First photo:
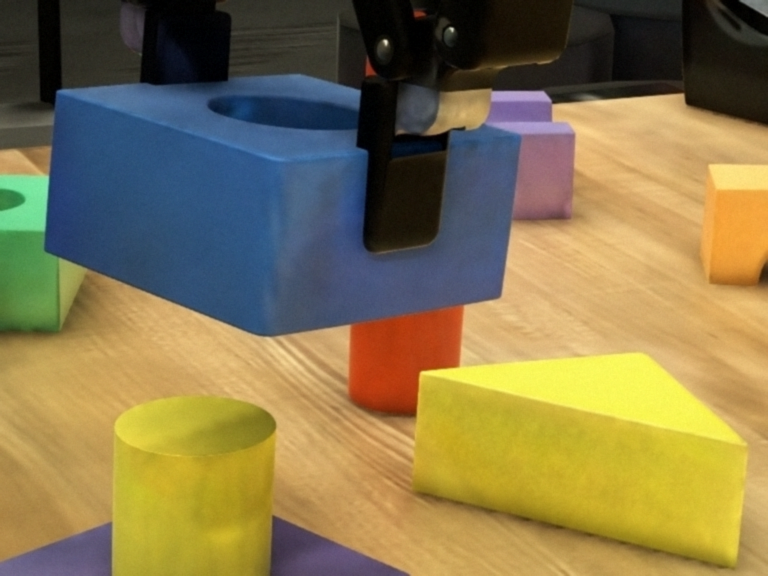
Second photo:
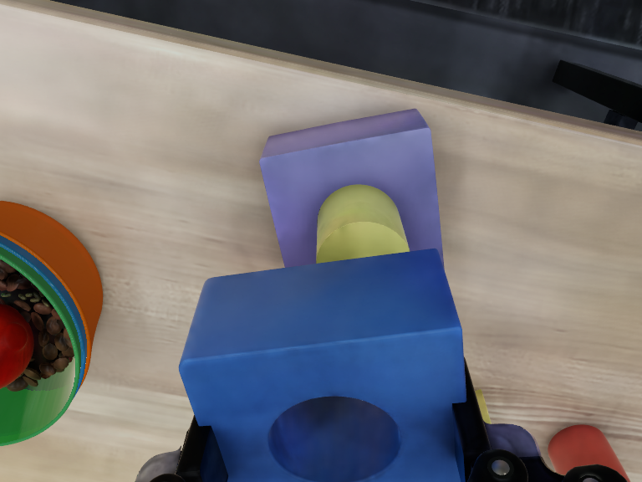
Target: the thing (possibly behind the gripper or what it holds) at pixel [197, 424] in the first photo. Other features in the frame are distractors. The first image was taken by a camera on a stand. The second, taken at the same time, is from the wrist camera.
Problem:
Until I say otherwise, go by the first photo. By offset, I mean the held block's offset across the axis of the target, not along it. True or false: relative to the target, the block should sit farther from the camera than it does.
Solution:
True
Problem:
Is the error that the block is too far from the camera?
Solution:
No
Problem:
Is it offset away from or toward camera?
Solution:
Toward
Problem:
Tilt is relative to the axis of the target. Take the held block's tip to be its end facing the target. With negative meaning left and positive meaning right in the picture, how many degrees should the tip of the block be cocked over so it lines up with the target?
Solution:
5.0°
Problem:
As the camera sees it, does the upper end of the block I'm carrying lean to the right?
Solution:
Yes
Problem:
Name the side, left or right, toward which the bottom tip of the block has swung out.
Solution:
left
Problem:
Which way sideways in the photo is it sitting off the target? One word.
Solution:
right
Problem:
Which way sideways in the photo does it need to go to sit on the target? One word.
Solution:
left
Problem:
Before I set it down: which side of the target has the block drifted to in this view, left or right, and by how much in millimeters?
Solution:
Right, 18.1 millimeters
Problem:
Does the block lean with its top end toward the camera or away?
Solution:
away
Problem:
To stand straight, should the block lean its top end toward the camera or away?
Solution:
toward
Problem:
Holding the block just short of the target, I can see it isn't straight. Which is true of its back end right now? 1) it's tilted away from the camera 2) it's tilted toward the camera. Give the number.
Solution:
1
